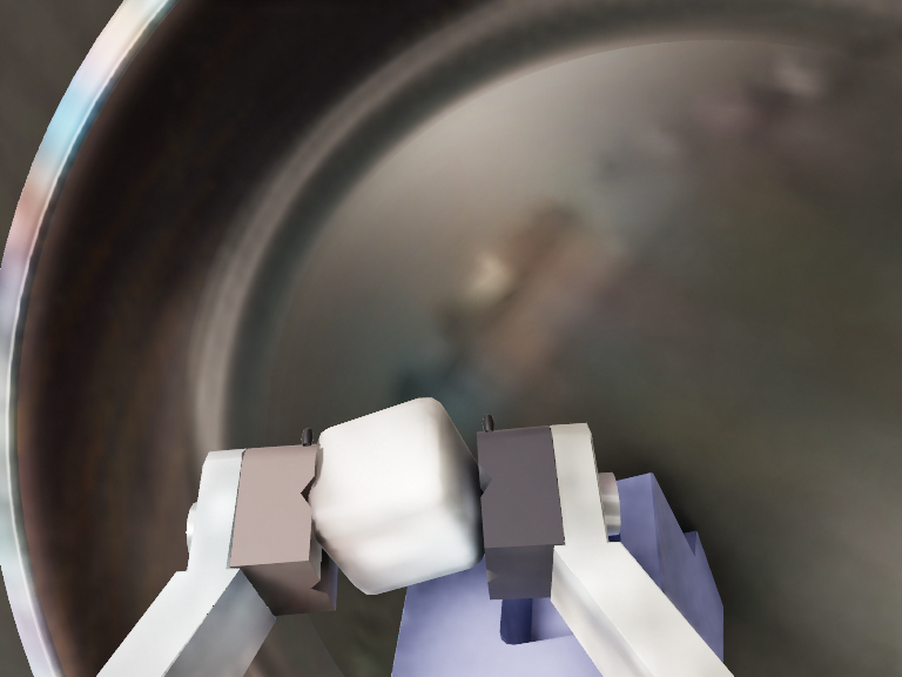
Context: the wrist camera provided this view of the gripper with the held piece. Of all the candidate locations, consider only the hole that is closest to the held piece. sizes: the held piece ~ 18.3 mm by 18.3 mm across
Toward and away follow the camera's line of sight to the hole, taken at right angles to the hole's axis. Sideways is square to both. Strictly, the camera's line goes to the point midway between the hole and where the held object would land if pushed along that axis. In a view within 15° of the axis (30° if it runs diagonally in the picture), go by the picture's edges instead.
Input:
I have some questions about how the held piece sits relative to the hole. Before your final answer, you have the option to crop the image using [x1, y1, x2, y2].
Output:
[210, 217, 670, 677]
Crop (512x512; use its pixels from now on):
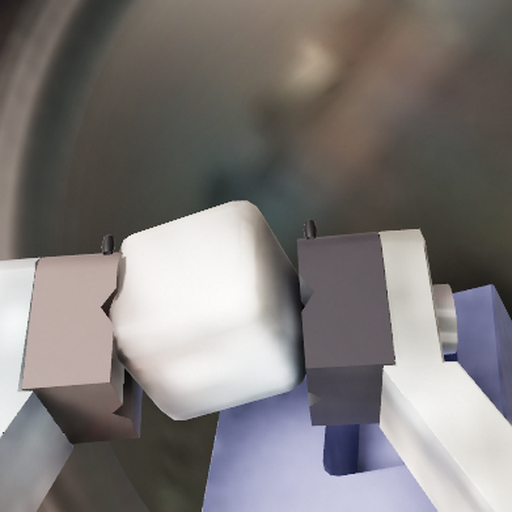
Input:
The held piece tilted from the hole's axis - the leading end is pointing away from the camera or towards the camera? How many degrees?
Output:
away, 5°
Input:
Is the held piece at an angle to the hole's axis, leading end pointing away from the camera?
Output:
yes
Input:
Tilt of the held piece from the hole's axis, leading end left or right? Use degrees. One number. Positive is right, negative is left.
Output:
-2
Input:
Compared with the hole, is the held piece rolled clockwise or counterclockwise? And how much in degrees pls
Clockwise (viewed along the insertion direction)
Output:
counterclockwise, 7°
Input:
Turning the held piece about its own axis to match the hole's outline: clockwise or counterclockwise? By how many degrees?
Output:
clockwise, 7°
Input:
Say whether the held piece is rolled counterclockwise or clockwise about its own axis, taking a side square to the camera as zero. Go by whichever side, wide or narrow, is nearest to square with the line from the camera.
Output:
clockwise
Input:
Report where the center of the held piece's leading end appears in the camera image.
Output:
(242, 354)
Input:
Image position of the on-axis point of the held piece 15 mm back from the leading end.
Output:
(188, 278)
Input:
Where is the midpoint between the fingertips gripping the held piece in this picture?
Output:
(216, 265)
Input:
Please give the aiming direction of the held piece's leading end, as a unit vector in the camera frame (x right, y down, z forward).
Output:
[0.39, 0.71, 0.58]
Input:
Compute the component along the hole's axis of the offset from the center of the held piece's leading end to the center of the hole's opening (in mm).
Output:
20 mm
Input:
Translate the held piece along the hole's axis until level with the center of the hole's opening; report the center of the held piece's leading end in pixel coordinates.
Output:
(310, 444)
